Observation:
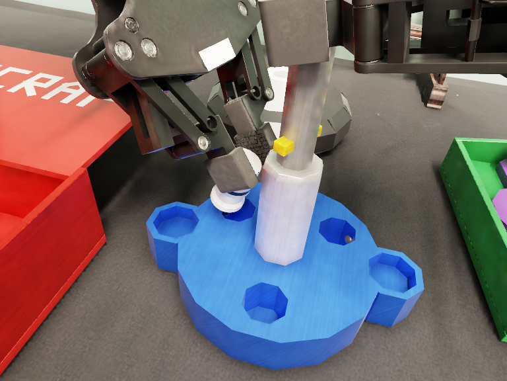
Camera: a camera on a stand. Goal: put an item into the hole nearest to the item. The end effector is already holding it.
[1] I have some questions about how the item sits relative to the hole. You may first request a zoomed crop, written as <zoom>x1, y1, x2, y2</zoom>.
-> <zoom>170, 130, 290, 250</zoom>
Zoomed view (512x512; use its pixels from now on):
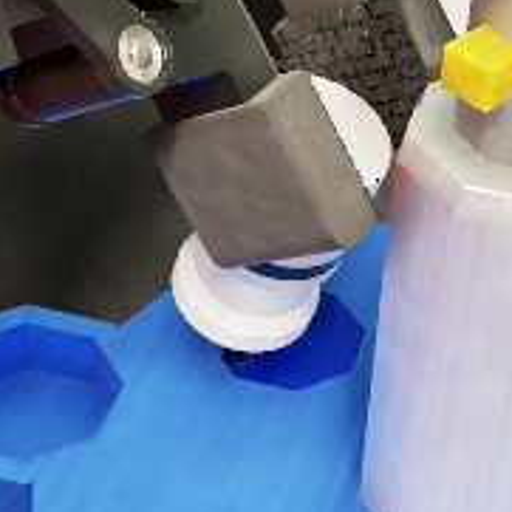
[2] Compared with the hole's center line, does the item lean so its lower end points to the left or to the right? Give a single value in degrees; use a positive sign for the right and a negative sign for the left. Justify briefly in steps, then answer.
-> Lower end at (239, 298)
10 mm back along its center line: (262, 249)
If it were straight, that would be at (241, 236)
The difference has a component of 21.2 px to the right
At about 8.36 px/mm, that's 21.2 / 8.36 = 2.5 mm
Its top leans asin(2.5 / 10) = 14° that way, so its lower end points to the left
Final answer: -14
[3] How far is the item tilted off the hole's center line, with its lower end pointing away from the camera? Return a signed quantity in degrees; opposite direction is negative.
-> 9
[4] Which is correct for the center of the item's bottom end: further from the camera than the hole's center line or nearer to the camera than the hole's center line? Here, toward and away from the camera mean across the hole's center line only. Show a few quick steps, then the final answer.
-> Lower end at (239, 298), hole at (286, 334)
Gap along the axis ≈ 4.9 mm
Pushed straight in, it lands at (238, 327)
Its miss has a component of 5.1 px further from the camera
Scale that way ≈ 5.39 px/mm
Offset = 5.1 / 5.39 = 0.9 mm
Final answer: further
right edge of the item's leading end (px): (308, 313)
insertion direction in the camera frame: [-0.07, 0.76, 0.64]
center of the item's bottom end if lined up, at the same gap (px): (288, 306)
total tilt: 17°
